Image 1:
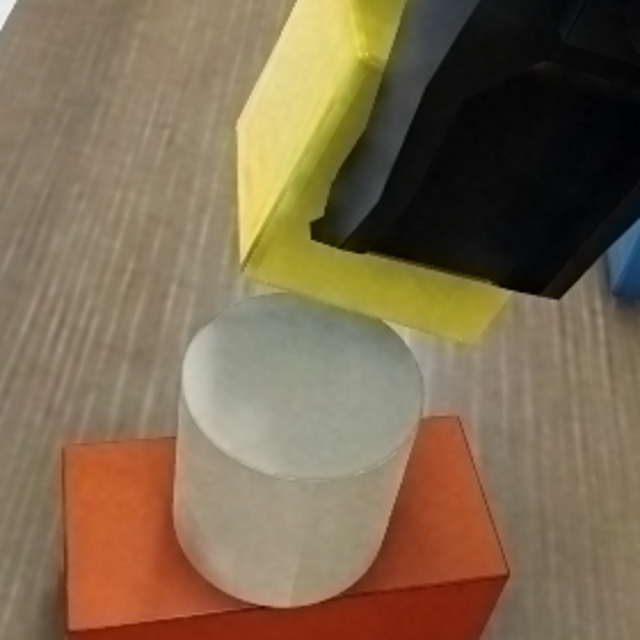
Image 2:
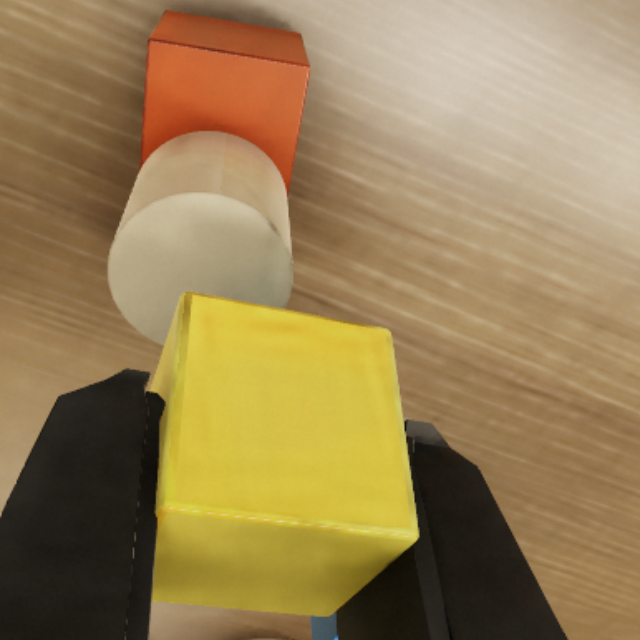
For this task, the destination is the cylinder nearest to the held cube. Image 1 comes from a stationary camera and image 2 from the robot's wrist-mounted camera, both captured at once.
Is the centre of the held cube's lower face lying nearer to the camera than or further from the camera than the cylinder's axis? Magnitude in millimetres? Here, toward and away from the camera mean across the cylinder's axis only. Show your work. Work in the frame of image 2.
Image 2: leading end at [260, 368], cylinder at [201, 279]
Image 1: leading end at [349, 232], cylinder at [305, 377]
Let g be the gap along the axis, d the offset away from image 2's camera, and s the offset to the right in image 2
s ≈ 9.8 mm
In image 2 it looks 11.9 mm out along the axis: 0.5 g + 0.86 d - 0.07 s = 11.9
In image 1 it looks 2.0 mm across the axis (right is positive): 0.92 d - 0.39 s = 2.0
Solving: g = 14.3 mm, d = 6.3 mm
Answer: further, 6.3 mm
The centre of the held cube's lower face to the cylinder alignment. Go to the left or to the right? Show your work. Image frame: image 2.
Leading end at [260, 368], cylinder at [201, 279]
Gap along the axis ≈ 14.3 mm
Pushed straight on, it lands at [259, 315]
Its miss has a component of 60.4 px to the right
Scale that way ≈ 6.18 px/mm
Offset = 60.4 / 6.18 = 9.8 mm
Answer: left
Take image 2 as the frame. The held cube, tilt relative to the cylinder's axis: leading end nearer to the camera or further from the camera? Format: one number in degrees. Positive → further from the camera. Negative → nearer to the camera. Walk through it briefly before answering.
Leading end at [260, 368]
20 mm back along its center line: [260, 498]
If it were straight, that would be at [262, 468]
The difference has a component of 36.8 px further from the camera
At about 5.83 px/mm, that's 36.8 / 5.83 = 6.3 mm
Its rear end leans asin(6.3 / 20) = 18° that way, so its leading end points nearer to the camera
Answer: -18
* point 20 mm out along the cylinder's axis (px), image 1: [327, 261]
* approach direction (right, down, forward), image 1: [-0.18, 0.67, 0.72]
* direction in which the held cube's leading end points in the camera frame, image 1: [-0.46, 0.68, 0.57]
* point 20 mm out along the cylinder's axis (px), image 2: [191, 353]
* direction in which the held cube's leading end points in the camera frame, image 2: [0.00, -0.74, 0.68]
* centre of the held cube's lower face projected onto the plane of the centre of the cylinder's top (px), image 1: [333, 313]
